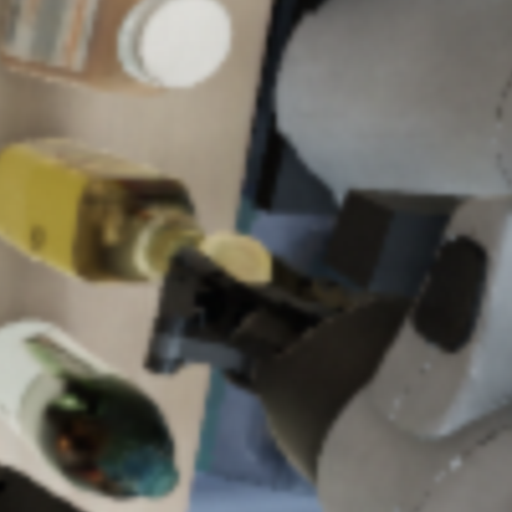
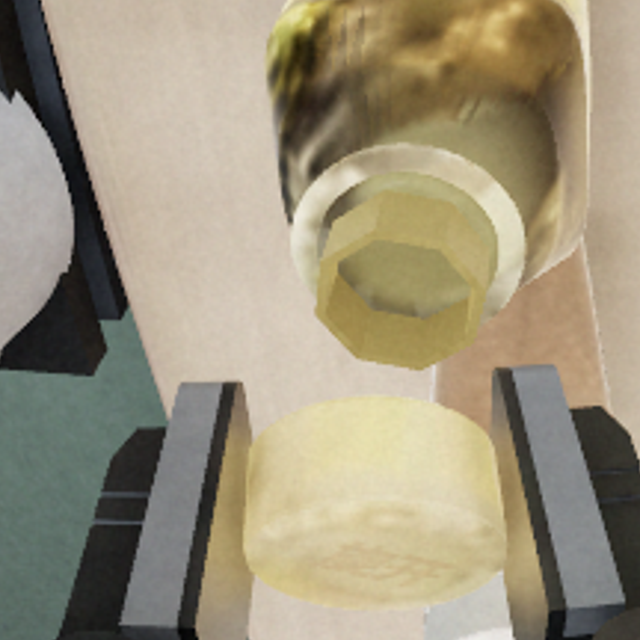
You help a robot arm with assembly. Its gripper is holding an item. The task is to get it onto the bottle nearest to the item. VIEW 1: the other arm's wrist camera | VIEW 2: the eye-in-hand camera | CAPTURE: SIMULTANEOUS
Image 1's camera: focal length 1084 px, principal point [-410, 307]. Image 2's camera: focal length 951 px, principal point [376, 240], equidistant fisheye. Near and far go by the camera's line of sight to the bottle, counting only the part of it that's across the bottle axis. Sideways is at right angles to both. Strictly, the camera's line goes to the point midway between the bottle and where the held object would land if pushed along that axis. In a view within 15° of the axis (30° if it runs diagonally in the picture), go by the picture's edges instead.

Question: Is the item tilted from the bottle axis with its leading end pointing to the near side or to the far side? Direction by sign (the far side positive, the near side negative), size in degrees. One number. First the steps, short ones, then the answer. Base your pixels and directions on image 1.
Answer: If it were straight, the item would be seen about 38° from end-on
It's seen about 27° from end-on
Its tail end leans 38 - 27 = 11° to the near side, so its leading end points to the far side
Final answer: +11

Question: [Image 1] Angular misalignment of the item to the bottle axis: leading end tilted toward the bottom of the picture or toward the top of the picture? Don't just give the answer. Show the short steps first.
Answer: Leading end at [223, 264]
10 mm back along its center line: [234, 266]
If it were straight, that would be at [237, 270]
The difference has a component of 3.4 px toward the top of the picture
At about 2.32 px/mm, that's 3.4 / 2.32 = 1.5 mm
Its tail end leans asin(1.5 / 10) = 9° that way, so its leading end points toward the bottom of the picture
Final answer: Down
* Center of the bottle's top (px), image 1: [186, 256]
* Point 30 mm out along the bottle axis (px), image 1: [225, 273]
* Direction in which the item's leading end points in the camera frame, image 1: [0.06, -0.10, 0.99]
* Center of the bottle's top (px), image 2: [398, 304]
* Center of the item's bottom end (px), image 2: [370, 460]
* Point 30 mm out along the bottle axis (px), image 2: [366, 460]
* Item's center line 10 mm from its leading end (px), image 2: [372, 534]
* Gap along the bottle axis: 26.9 mm
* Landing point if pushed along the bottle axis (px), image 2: [398, 322]
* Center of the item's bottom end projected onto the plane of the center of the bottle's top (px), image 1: [188, 249]

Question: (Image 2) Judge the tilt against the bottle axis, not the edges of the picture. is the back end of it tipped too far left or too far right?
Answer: right

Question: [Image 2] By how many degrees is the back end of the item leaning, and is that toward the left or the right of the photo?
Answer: 10°, toward the right.
